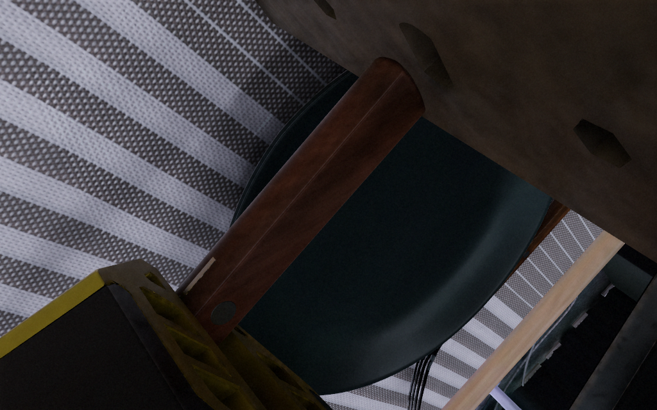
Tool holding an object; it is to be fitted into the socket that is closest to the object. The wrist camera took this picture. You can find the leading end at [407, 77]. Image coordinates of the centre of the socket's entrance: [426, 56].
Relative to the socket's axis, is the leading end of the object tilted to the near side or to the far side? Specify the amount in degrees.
Far side, 6°

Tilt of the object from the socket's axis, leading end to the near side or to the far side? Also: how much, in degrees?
Far side, 6°

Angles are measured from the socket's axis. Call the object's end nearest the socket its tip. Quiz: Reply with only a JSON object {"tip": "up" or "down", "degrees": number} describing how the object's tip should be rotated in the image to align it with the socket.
{"tip": "down", "degrees": 4}

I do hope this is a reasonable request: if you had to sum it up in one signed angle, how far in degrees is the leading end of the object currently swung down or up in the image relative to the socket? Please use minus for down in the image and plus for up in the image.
+4°

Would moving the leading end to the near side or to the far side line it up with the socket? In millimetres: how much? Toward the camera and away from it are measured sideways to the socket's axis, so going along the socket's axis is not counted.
Near side, 8 mm

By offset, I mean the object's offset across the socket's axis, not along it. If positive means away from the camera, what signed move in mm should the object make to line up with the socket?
-8 mm

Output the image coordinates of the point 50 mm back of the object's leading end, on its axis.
[255, 253]

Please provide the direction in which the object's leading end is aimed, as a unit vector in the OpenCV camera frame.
[0.64, -0.76, 0.11]

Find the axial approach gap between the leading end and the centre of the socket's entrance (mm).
4 mm

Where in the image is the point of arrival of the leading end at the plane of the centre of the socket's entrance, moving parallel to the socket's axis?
[419, 65]

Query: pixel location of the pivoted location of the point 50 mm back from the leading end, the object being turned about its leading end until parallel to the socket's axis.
[242, 239]
